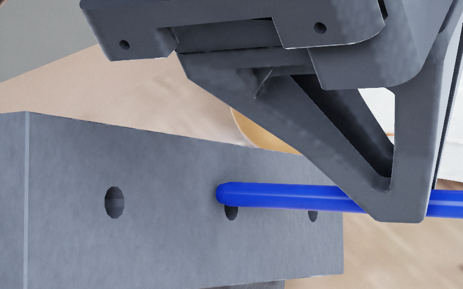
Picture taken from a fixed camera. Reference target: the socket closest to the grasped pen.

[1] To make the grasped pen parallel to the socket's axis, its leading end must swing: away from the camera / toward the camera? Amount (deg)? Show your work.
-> If it were straight, the grasped pen would be seen about 59° from end-on
It's seen about 58° from end-on
Its tail end leans 59 - 58 = 1° toward the camera, so its leading end points away from the camera
Answer: toward, 1 deg
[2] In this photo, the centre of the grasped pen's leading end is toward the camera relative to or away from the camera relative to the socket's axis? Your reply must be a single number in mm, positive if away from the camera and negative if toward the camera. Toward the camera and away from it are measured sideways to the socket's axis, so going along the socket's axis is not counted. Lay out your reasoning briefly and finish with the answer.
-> Leading end at (220, 193), socket at (231, 207)
Gap along the axis ≈ 1.0 mm
Pushed straight in, it lands at (218, 193)
Its miss has a component of 12.8 px toward the camera
Scale that way ≈ 1.6 px/mm
Offset = 12.8 / 1.6 = 8.0 mm
Answer: -8.0
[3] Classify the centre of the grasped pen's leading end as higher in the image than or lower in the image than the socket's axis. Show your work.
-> Leading end at (220, 193), socket at (231, 207)
Gap along the axis ≈ 1.0 mm
Pushed straight in, it lands at (218, 193)
Its miss has a component of 14.0 px up in the image
Scale that way ≈ 3.1 px/mm
Offset = 14.0 / 3.1 = 4.5 mm
Answer: higher
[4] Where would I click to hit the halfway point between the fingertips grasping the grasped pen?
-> (405, 207)
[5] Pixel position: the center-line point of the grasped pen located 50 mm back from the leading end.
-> (367, 200)
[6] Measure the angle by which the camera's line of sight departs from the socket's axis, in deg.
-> 59 deg
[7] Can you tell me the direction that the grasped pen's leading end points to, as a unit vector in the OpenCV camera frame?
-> [-0.86, -0.01, 0.52]
